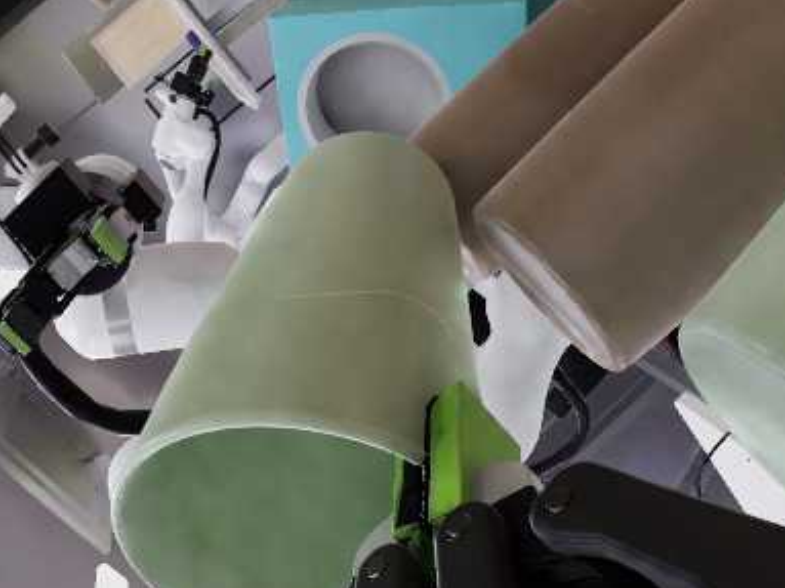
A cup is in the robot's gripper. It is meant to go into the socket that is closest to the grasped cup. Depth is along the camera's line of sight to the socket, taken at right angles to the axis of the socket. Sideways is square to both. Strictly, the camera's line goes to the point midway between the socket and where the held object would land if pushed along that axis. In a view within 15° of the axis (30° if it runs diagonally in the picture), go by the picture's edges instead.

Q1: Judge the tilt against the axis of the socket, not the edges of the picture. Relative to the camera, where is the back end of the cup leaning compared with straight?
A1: Away from the camera
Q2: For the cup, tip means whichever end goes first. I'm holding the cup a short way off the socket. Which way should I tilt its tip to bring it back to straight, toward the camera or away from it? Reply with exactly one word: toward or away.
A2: away
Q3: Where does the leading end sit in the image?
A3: (367, 210)
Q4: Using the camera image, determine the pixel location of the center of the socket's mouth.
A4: (374, 108)
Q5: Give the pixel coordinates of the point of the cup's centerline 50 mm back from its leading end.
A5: (352, 284)
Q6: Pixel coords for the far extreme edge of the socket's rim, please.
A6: (354, 169)
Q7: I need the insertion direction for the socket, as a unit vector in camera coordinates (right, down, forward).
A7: [-0.01, -0.49, 0.87]
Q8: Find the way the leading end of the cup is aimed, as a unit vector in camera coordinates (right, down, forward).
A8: [-0.03, -0.53, 0.85]
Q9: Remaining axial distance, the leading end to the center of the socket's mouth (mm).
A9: Unclear at this size: probably 94 to 136 mm. A closer look would help.
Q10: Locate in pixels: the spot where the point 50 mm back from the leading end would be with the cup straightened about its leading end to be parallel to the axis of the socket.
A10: (349, 278)
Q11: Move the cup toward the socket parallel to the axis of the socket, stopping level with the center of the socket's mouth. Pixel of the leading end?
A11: (396, 110)
